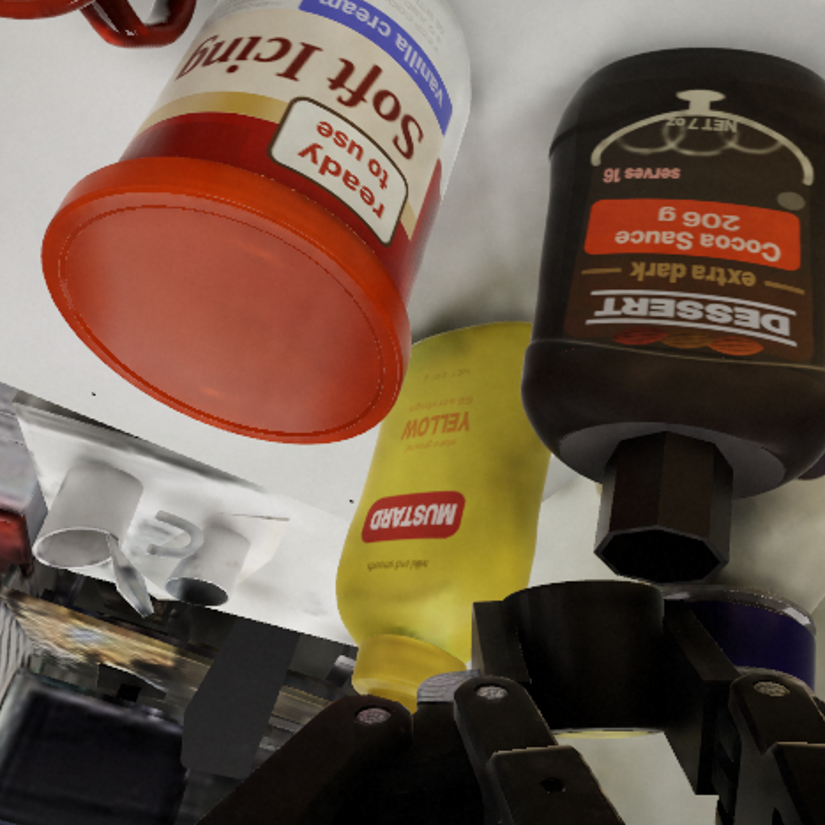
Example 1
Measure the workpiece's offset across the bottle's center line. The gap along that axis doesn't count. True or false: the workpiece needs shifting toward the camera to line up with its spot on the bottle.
True

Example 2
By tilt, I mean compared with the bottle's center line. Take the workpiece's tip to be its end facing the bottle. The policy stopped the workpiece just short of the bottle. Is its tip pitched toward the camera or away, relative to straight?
Its tip is pitched toward the camera.

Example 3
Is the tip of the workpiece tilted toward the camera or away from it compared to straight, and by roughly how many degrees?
Toward the camera, 11°

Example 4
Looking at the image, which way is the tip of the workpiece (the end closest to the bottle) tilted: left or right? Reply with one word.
left

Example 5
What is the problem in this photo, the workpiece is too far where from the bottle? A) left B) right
A

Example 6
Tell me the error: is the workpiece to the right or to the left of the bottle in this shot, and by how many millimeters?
To the left, 14 millimeters
